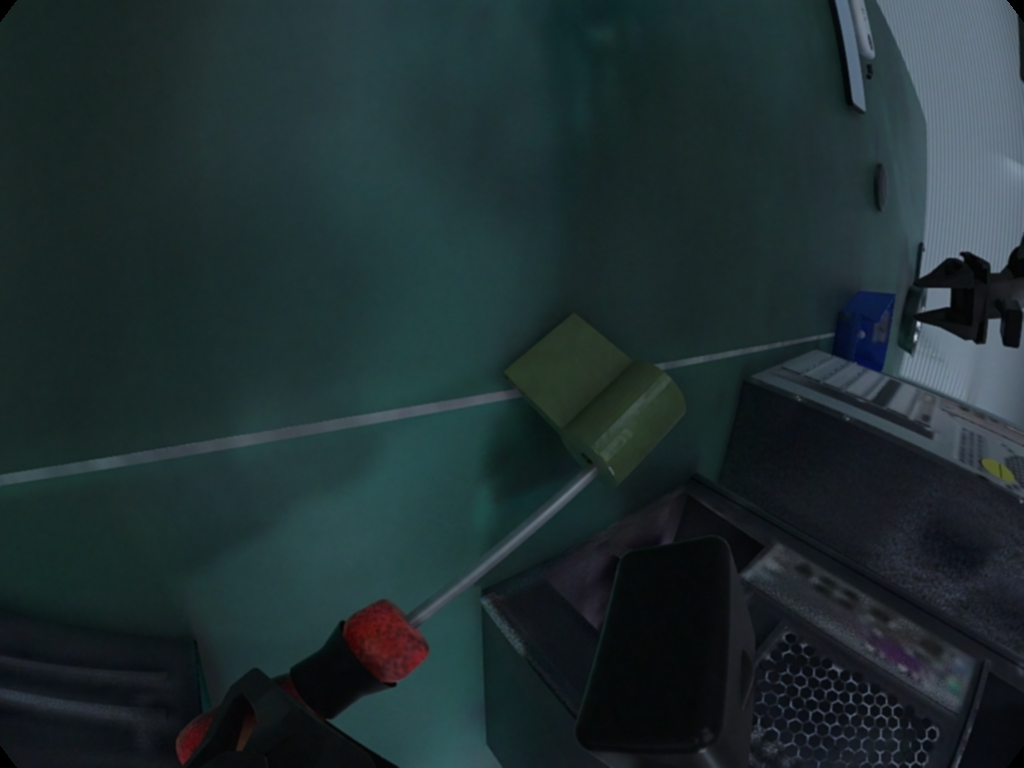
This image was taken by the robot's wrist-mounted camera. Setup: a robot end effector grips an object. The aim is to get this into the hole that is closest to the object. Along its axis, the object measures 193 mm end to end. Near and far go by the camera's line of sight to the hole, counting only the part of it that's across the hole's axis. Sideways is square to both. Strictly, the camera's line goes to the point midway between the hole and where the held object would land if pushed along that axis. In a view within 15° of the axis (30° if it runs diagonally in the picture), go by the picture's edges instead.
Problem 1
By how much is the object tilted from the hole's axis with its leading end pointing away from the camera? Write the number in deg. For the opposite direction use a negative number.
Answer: +10.9

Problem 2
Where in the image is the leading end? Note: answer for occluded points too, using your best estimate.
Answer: x=594, y=468

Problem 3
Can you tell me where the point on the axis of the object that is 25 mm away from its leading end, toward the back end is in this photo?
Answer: x=547, y=511

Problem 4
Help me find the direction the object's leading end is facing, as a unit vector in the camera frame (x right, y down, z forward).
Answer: [0.74, -0.54, 0.40]

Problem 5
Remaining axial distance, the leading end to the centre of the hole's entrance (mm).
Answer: 1.0 mm

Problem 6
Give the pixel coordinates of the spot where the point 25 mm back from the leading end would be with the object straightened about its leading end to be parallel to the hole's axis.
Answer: x=546, y=513

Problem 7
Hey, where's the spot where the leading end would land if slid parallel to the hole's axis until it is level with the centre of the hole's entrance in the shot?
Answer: x=596, y=466

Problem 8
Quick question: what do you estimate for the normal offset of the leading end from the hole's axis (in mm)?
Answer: 4.8
